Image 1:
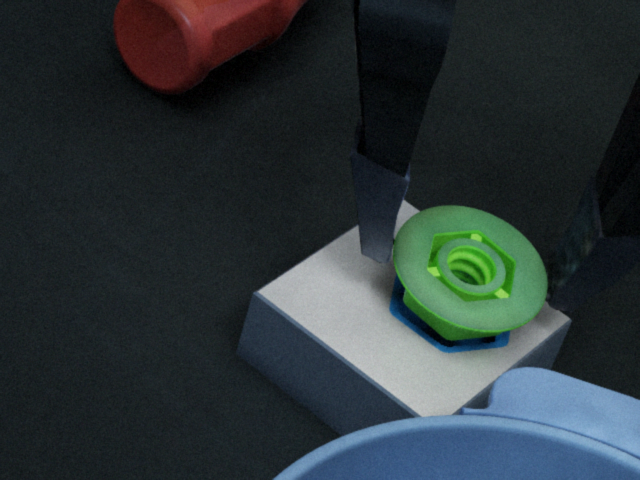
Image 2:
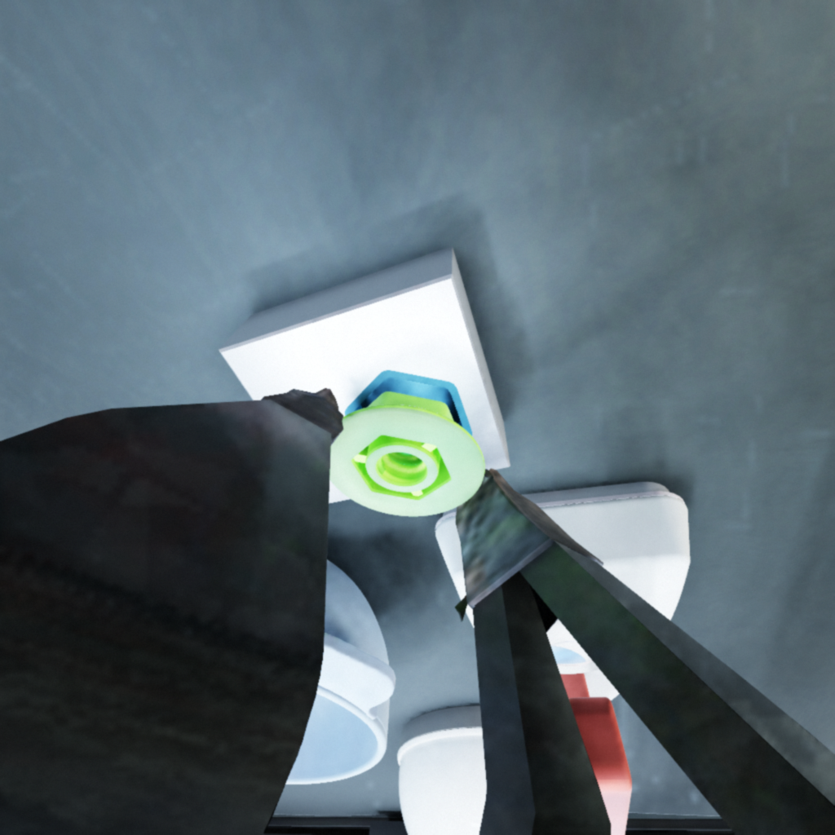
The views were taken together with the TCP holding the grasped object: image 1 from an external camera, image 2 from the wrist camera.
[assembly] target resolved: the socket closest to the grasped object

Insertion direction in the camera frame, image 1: [-0.23, 0.73, 0.65]
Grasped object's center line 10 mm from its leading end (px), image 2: (402, 463)
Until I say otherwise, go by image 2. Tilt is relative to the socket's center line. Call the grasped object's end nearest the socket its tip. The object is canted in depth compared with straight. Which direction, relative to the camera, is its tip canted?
Toward the camera
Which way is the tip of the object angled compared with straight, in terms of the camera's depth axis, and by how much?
Toward the camera, 6.8°
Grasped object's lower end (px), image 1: (455, 297)
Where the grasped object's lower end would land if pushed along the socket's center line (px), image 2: (408, 425)
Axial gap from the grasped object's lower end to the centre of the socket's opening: 3 mm
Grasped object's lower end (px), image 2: (407, 432)
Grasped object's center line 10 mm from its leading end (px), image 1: (469, 270)
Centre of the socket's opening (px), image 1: (452, 305)
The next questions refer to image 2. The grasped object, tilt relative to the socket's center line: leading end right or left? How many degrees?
0.9° right
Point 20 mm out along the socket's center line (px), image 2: (401, 481)
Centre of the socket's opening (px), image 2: (408, 424)
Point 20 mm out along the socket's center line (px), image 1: (476, 243)
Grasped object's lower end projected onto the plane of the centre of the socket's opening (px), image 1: (452, 306)
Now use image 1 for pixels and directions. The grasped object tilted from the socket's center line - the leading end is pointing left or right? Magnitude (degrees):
3.8° left
